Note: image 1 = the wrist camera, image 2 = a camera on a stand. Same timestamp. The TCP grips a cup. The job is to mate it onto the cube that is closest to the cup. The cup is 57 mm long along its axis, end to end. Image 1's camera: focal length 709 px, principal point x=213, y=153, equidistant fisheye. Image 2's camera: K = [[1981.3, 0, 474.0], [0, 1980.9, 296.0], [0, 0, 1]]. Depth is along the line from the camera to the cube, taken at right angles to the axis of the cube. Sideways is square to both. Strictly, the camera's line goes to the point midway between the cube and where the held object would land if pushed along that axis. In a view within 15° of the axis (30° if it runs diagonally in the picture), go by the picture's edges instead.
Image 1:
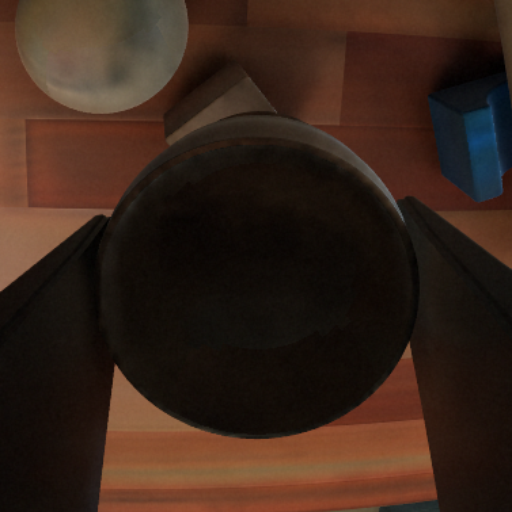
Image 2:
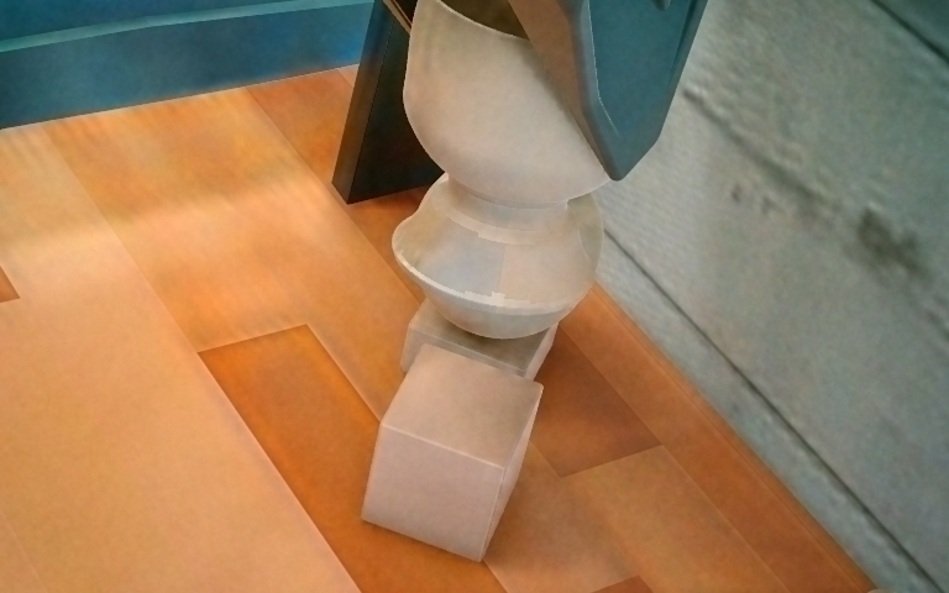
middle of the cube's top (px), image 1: x=238, y=148
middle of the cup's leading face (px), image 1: x=259, y=203
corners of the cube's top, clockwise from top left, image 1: x=163, y=138, x=248, y=74, x=310, y=158, x=228, y=218
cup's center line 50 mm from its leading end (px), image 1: x=256, y=283
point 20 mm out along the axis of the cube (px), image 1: x=248, y=171
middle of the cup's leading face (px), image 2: x=492, y=265
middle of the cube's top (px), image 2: x=463, y=402
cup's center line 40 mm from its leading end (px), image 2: x=530, y=83
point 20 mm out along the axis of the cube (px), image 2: x=480, y=333
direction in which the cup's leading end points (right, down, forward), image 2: [-0.18, 0.86, 0.47]
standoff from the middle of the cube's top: 39.1 mm
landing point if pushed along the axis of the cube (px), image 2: x=457, y=405
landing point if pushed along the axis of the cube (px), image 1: x=238, y=154

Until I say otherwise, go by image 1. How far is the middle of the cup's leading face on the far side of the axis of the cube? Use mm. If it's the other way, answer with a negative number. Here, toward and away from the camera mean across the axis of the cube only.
1.4

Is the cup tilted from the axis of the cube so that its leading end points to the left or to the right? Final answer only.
right

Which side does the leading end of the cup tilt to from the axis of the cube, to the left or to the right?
right

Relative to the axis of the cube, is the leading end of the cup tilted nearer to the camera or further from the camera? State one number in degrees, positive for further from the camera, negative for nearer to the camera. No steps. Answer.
9
